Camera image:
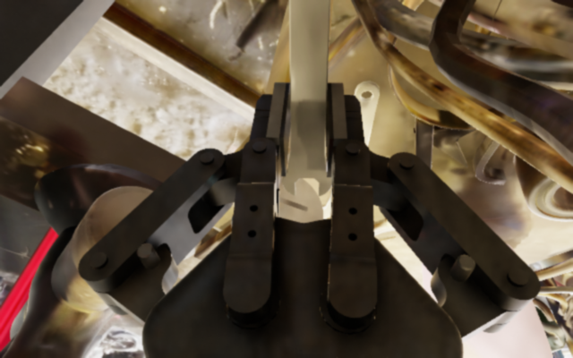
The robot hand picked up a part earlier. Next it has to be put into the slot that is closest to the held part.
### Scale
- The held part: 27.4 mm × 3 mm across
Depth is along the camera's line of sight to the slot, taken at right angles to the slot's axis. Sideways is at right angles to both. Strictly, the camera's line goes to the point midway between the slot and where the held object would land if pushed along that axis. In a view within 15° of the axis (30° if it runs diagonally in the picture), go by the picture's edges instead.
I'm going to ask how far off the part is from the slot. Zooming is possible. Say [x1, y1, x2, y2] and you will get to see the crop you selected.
[190, 0, 480, 290]
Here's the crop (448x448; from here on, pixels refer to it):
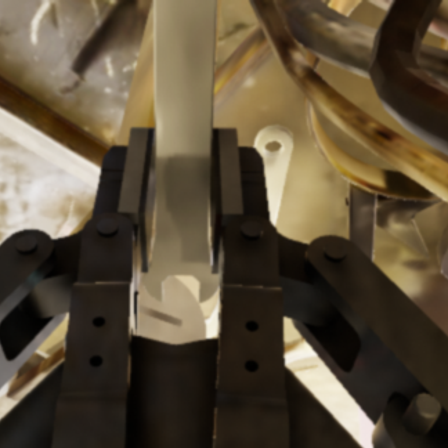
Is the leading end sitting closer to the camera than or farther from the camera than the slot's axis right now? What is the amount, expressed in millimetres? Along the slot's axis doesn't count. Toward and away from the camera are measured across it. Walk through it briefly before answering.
Leading end at (181, 300), slot at (152, 313)
Gap along the axis ≈ 36.3 mm
Pushed straight in, it lands at (139, 346)
Its miss has a component of 33.5 px closer to the camera
Scale that way ≈ 1.82 px/mm
Offset = 33.5 / 1.82 = 18.4 mm
Answer: closer, 18.4 mm
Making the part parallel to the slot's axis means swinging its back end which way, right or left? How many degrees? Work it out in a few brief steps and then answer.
Leading end at (181, 300)
50 mm back along its center line: (182, 197)
If it were straight, that would be at (256, 215)
The difference has a component of 67.8 px left
At about 3.25 px/mm, that's 67.8 / 3.25 = 20.9 mm
Its back end leans asin(20.9 / 50) = 25° that way, so its leading end points right
Answer: right, 25 degrees
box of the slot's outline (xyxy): [122, 298, 182, 327]
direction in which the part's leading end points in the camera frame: [0.03, 0.66, 0.75]
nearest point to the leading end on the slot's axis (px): (193, 265)
